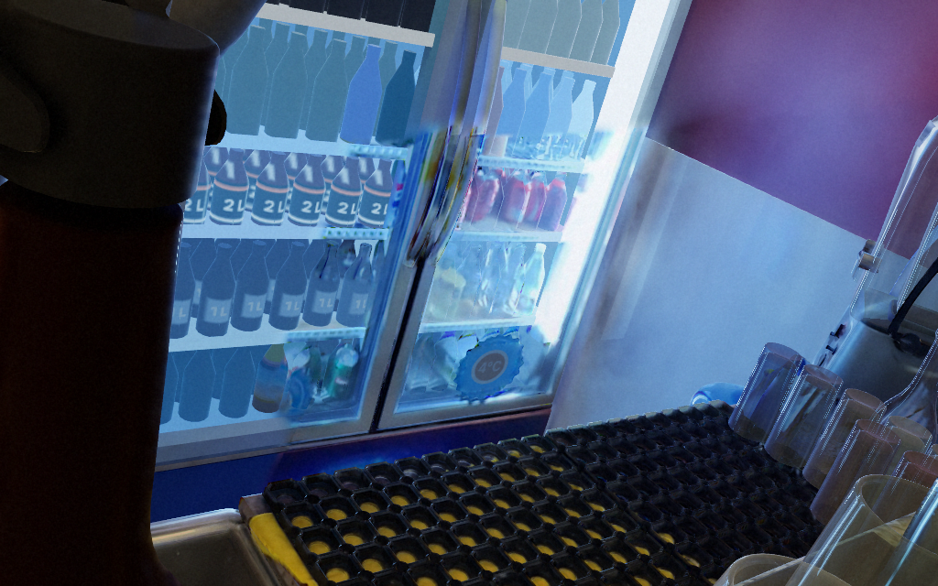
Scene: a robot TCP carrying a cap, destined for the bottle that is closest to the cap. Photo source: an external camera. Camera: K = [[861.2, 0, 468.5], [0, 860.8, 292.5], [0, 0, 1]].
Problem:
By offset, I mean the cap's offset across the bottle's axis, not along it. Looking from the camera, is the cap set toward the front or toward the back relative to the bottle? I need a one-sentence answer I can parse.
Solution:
It is set toward the back.
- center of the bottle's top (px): x=94, y=199
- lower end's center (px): x=97, y=169
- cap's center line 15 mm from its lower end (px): x=108, y=78
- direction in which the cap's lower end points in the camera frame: [-0.28, 0.89, 0.37]
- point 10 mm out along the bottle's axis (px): x=100, y=140
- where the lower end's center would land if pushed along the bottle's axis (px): x=94, y=197
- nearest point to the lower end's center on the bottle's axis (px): x=97, y=171
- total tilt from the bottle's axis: 2 deg
